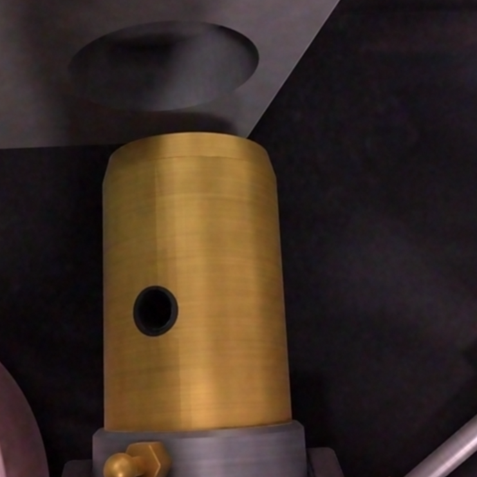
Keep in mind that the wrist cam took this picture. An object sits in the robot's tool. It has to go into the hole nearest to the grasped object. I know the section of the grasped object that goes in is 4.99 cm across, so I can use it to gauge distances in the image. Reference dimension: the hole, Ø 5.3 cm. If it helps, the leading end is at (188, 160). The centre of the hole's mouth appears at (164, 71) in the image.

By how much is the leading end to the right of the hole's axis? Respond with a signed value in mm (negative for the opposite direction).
+4.1
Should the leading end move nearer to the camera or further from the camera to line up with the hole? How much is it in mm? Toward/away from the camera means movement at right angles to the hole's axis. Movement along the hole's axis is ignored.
nearer, 15.3 mm
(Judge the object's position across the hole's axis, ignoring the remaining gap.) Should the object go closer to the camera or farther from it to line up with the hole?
Closer
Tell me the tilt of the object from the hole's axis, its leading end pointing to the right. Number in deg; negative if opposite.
+4.5
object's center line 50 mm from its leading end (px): (195, 332)
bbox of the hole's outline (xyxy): [66, 20, 259, 111]
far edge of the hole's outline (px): (169, 110)
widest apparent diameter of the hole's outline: 193 px
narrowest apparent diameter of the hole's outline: 89 px
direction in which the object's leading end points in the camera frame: [-0.04, -0.98, 0.22]
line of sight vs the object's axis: 71.2°
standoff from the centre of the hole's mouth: 21.2 mm
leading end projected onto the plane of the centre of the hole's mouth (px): (180, 93)
